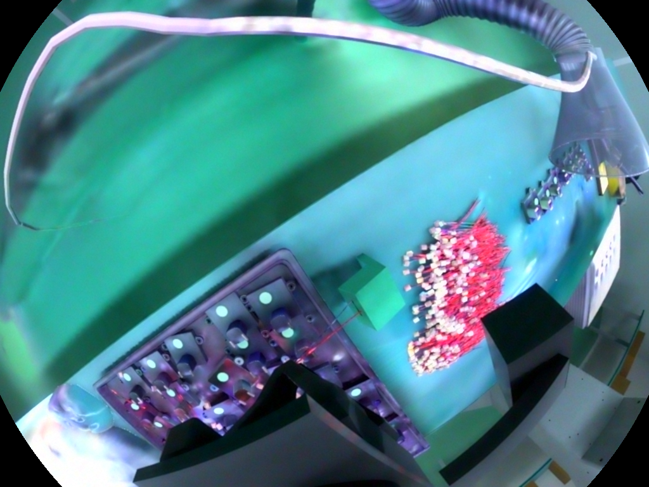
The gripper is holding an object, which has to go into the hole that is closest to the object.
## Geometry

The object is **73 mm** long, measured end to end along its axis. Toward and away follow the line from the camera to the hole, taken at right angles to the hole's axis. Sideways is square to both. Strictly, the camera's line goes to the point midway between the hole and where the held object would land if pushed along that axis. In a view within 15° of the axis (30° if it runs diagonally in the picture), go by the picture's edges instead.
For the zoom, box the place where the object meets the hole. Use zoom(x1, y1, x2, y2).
zoom(290, 260, 390, 360)
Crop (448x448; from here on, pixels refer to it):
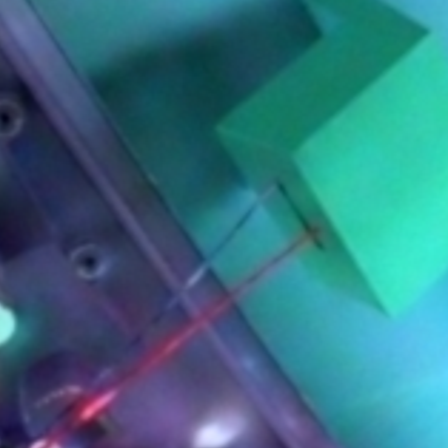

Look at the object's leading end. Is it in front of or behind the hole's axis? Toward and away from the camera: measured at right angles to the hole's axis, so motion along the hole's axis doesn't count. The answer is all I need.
in front

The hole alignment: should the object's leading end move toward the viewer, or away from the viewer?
away

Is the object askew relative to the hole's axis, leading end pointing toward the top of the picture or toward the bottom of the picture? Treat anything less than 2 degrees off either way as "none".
up

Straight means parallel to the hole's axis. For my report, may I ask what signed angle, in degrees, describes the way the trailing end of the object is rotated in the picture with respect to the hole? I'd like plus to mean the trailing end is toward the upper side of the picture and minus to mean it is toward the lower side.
-3°

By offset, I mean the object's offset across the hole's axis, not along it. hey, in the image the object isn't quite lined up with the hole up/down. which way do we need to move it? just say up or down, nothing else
down

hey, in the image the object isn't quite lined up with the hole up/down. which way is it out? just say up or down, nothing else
up
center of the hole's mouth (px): (300, 217)
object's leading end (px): (300, 202)
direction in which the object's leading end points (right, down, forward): [0.73, -0.59, 0.35]
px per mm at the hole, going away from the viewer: 1.7

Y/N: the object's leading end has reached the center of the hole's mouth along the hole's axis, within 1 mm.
yes
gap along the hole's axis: 0.7 mm
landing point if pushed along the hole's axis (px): (304, 199)
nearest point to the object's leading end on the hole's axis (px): (297, 220)
